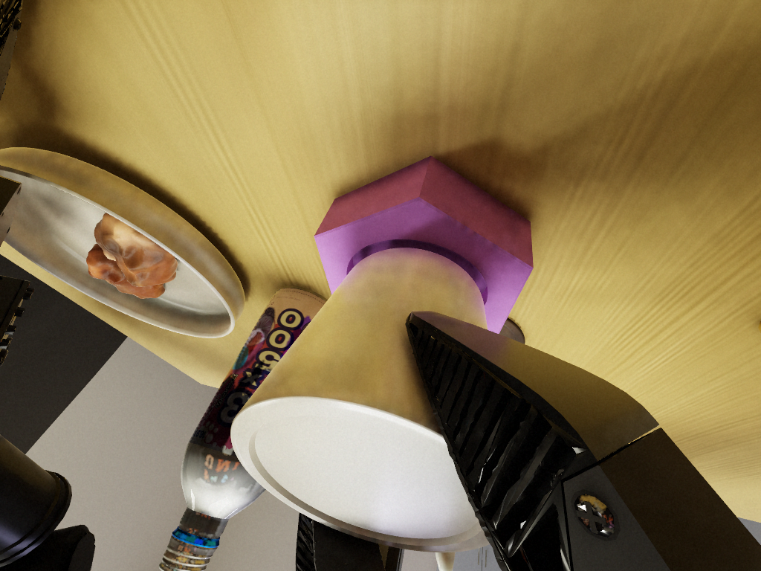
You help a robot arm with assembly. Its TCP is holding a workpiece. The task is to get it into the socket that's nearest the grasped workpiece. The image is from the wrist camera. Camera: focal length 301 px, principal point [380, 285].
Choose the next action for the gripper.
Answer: Swing the workpiece's back end 19 degrees to the far side, pivoting on its leading end. Then guide it straight in.
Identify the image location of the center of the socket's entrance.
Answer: [413, 290]
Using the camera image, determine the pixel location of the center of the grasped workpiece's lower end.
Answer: [409, 308]
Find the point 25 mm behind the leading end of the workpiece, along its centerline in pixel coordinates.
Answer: [401, 339]
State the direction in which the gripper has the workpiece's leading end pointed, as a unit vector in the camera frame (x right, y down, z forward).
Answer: [0.23, -0.54, 0.81]
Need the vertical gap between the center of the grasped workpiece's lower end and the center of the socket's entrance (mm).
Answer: 13 mm
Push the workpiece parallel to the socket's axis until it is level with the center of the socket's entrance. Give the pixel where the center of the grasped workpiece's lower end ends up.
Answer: [413, 290]
